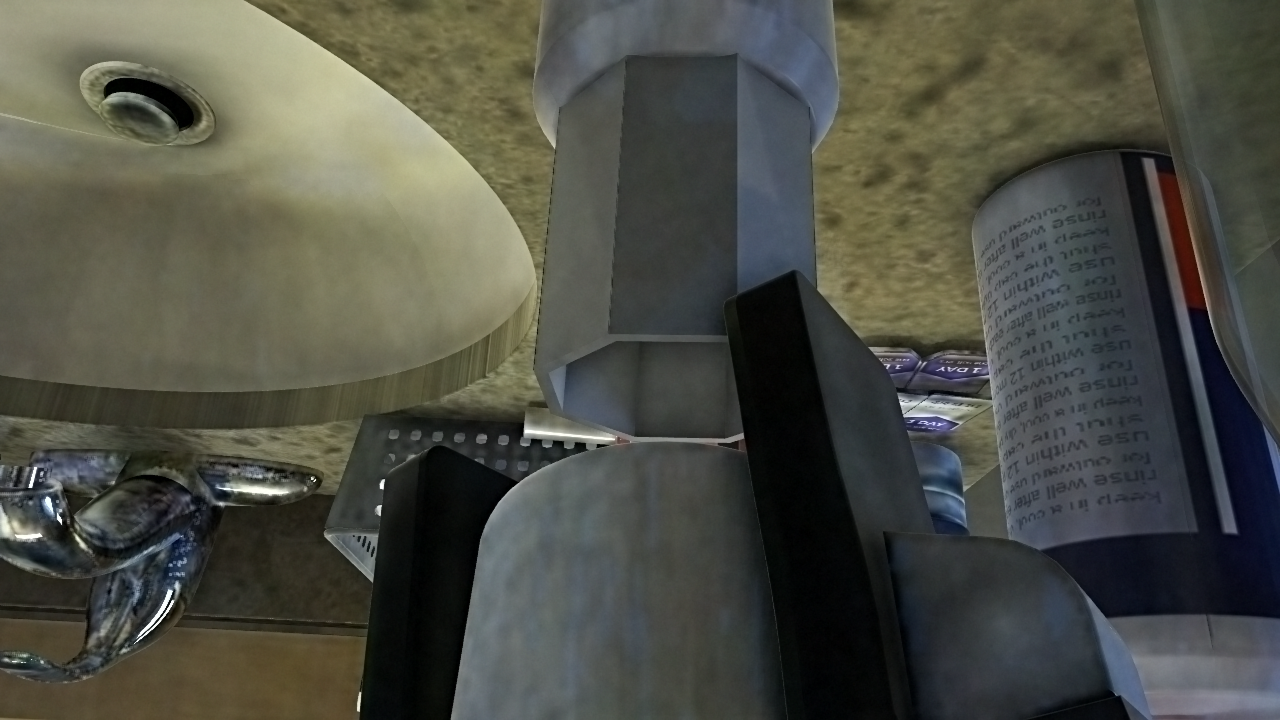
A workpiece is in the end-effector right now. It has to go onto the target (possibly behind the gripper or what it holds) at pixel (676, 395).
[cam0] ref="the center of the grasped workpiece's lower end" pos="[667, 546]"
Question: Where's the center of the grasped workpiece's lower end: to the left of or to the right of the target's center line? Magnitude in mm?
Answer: left, 0.5 mm

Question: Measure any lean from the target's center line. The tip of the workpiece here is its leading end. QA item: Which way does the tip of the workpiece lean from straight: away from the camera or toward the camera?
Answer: The tip leans 20.6° away from the camera.

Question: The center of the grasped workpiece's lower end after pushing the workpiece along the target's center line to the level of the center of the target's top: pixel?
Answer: [671, 395]

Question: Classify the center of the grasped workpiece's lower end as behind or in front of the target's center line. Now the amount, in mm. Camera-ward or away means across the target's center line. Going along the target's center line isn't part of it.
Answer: behind, 0.2 mm

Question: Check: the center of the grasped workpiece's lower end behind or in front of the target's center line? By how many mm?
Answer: behind, 0.2 mm

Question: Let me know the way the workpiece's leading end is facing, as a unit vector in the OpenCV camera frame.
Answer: [0.05, -0.70, 0.71]

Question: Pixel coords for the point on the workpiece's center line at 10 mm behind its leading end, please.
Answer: [663, 641]
